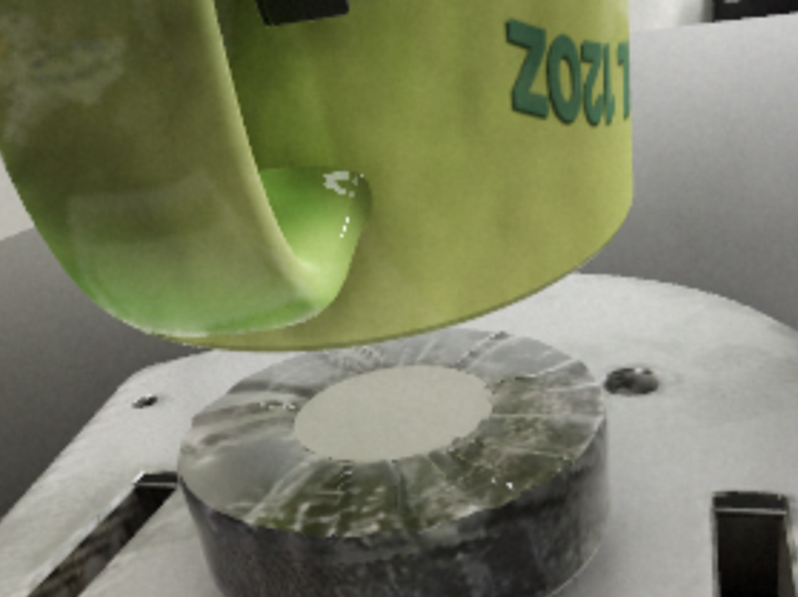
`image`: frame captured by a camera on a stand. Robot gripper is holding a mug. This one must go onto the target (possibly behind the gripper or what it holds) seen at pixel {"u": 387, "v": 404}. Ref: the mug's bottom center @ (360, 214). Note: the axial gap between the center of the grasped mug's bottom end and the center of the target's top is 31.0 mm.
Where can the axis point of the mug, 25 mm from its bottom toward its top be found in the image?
(332, 59)

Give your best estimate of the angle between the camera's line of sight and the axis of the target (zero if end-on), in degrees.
63.3°

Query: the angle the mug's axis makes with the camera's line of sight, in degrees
67.8°

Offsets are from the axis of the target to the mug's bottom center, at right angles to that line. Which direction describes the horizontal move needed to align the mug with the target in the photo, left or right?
Left

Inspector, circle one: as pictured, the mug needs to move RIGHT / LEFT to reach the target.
Left

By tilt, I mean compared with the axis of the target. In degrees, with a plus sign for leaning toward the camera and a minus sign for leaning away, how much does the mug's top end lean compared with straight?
+8.1°

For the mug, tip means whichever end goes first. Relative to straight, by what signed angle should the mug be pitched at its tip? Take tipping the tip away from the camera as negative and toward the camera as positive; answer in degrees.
+8.1°

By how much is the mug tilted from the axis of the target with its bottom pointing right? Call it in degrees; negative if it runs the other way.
+0.6

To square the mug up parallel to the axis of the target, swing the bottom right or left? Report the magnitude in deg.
left, 0.6°

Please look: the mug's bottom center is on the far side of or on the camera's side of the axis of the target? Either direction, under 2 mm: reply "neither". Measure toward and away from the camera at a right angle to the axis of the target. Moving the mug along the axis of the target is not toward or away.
far side

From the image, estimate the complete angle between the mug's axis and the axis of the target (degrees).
8.2°
